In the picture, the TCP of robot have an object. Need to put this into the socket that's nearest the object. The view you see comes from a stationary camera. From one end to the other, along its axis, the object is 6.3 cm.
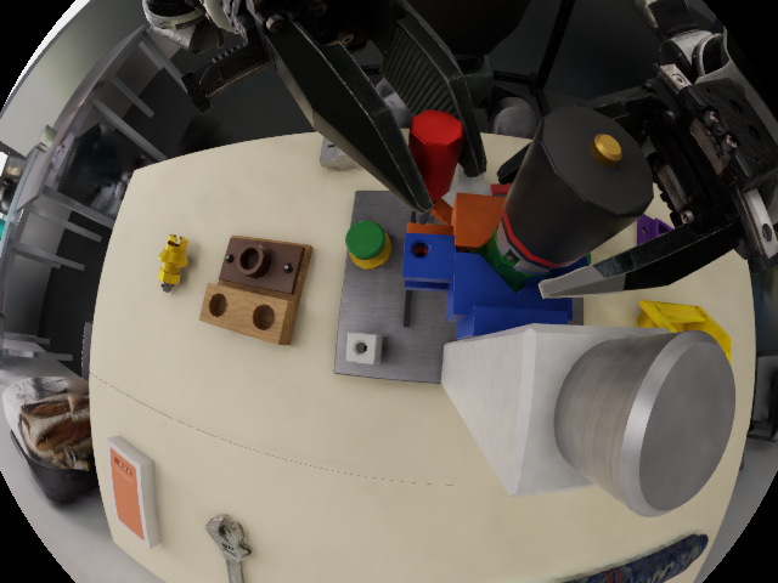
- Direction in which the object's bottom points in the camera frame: [0.03, 0.22, 0.98]
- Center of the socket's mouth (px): (420, 248)
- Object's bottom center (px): (421, 222)
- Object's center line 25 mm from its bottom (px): (426, 194)
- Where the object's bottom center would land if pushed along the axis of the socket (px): (421, 229)
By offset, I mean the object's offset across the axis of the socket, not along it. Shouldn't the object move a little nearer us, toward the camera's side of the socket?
Yes
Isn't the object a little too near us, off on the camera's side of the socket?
No
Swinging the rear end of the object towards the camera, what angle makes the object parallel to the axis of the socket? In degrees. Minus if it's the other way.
+1.5
